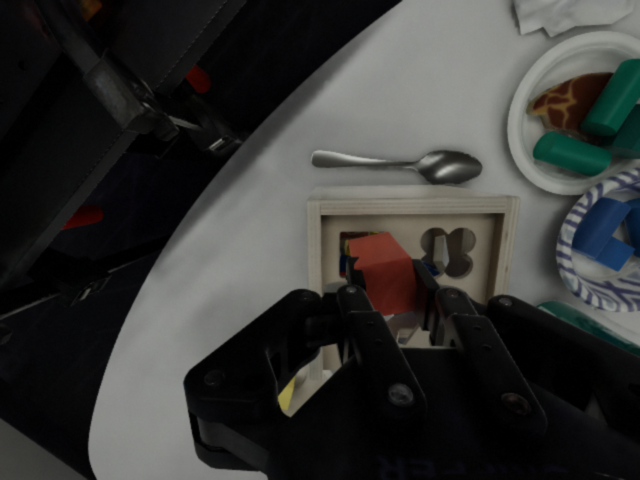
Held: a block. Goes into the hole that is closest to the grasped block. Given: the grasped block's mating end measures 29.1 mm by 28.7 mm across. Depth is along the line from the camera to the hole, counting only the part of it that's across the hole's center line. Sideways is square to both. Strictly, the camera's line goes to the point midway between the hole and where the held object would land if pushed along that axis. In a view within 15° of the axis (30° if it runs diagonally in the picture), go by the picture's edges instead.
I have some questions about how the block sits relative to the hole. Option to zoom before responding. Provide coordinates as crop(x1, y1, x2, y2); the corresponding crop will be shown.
crop(310, 200, 420, 310)
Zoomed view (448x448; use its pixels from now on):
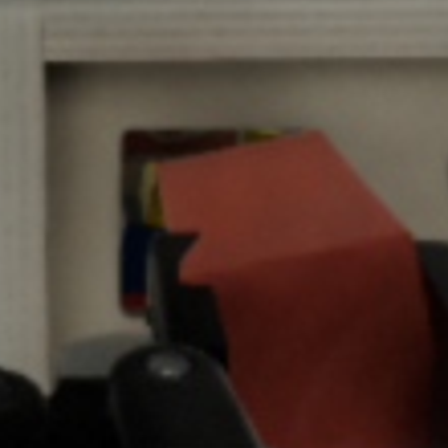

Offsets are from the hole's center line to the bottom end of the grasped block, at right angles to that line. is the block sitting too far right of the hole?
yes

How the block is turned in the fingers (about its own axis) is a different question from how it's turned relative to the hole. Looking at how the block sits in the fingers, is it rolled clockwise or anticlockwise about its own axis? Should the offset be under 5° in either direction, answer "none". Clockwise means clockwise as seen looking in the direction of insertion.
Anticlockwise

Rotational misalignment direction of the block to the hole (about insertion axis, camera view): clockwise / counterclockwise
counterclockwise

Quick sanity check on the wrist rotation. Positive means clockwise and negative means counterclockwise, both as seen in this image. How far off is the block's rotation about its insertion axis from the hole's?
-13°

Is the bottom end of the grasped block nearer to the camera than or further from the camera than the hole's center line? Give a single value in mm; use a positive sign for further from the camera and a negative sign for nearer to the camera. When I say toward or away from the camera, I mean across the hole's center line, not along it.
0

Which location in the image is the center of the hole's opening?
(217, 224)

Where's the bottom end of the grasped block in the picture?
(253, 224)

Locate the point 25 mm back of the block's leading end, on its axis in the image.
(274, 271)

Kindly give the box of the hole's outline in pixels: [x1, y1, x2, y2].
[119, 128, 319, 316]

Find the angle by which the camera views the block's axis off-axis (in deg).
18

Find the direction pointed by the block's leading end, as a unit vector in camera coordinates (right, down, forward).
[0.04, -0.24, 0.97]

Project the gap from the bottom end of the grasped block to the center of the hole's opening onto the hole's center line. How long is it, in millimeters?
9 mm

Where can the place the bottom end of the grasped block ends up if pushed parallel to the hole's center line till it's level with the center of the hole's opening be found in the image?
(246, 210)
